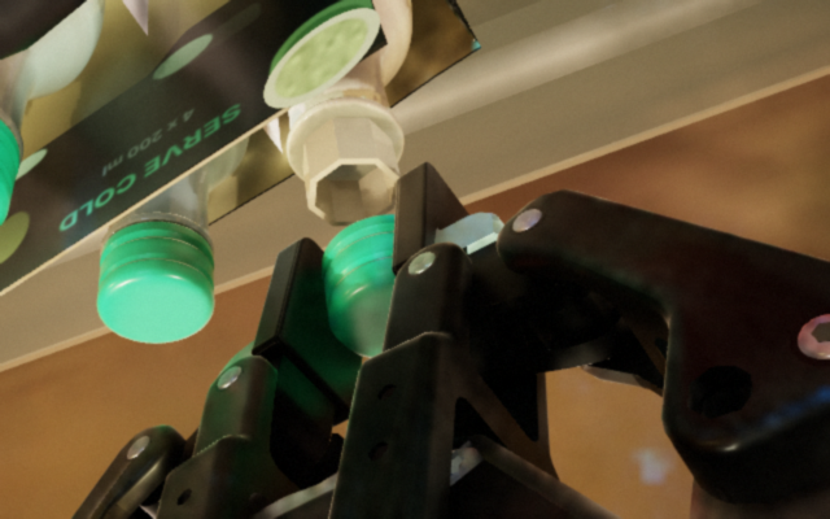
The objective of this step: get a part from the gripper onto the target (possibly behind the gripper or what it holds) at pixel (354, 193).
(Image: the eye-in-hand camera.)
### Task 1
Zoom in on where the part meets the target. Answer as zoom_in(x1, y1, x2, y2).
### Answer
zoom_in(240, 90, 500, 350)
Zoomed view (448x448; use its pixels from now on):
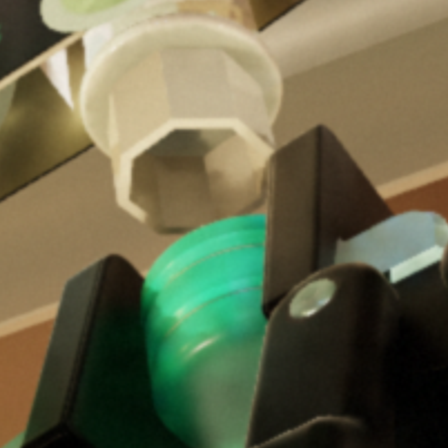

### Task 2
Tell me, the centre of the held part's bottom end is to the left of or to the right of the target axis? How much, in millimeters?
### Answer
Right, 3 mm

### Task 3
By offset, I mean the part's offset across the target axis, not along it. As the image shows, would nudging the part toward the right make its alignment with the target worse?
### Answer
Yes

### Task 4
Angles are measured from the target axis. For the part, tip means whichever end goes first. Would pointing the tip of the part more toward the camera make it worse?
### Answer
No

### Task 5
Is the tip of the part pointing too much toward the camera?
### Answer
No

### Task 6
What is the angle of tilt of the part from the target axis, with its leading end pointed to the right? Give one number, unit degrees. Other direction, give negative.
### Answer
0

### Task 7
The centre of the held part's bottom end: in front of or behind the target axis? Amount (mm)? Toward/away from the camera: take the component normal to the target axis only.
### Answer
Behind, 7 mm

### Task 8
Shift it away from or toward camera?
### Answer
Toward

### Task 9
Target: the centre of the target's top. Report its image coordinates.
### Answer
(197, 178)

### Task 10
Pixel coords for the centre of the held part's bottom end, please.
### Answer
(246, 292)

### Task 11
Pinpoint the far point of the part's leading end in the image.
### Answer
(260, 362)

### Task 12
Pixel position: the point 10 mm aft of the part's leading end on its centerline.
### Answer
(259, 354)

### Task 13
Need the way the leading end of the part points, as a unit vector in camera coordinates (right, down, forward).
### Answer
[-0.17, -0.70, 0.69]

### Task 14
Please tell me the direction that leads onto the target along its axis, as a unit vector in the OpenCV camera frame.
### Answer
[-0.18, -0.73, 0.66]

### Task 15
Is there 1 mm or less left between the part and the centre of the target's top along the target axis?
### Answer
No

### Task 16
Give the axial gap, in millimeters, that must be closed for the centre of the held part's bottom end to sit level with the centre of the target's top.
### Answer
14 mm

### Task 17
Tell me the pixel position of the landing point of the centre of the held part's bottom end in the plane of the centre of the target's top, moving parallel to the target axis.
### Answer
(229, 211)
